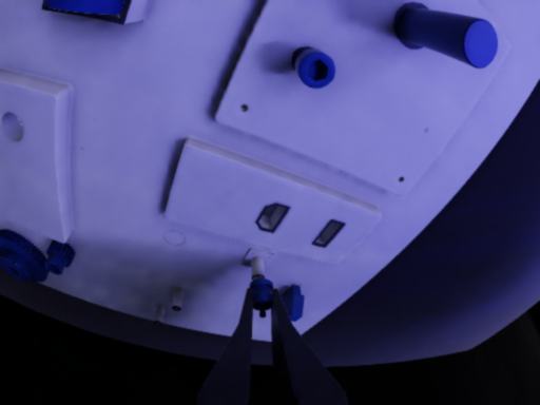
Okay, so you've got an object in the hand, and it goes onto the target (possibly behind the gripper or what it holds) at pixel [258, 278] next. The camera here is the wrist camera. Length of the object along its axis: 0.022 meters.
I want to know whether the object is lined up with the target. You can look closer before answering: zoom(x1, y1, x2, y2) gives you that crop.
zoom(190, 250, 300, 360)
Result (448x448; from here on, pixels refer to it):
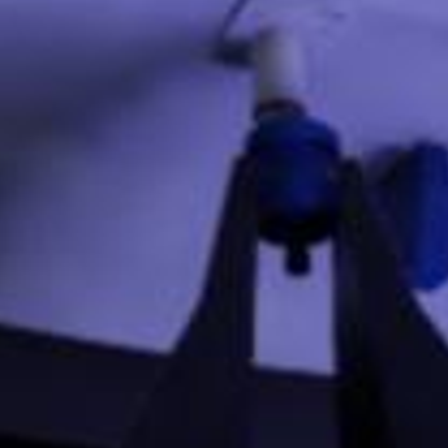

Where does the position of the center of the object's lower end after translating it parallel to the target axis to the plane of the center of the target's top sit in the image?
(289, 103)

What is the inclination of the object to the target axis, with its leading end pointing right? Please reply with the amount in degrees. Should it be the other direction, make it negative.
+1

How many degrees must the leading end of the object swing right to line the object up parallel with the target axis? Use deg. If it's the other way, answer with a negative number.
-1

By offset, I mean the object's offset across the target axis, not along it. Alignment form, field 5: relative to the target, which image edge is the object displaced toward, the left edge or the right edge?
Right edge

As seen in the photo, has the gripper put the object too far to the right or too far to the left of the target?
It has put it too far to the right.

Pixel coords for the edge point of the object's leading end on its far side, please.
(292, 167)

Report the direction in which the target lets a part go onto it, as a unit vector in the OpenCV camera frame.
[-0.06, -0.64, 0.76]

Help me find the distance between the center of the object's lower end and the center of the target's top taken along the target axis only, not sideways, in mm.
7.2 mm

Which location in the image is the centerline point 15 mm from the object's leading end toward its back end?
(294, 228)

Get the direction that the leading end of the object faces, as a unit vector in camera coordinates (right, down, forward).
[-0.05, -0.64, 0.77]

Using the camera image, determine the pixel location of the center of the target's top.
(279, 116)

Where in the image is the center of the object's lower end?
(291, 142)

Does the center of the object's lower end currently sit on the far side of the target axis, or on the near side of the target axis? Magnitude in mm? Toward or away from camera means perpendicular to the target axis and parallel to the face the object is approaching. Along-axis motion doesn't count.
near side, 3.7 mm

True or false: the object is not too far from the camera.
True

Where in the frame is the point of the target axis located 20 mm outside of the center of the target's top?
(283, 228)

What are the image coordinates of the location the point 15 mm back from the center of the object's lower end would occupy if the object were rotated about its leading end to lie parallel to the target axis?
(296, 229)
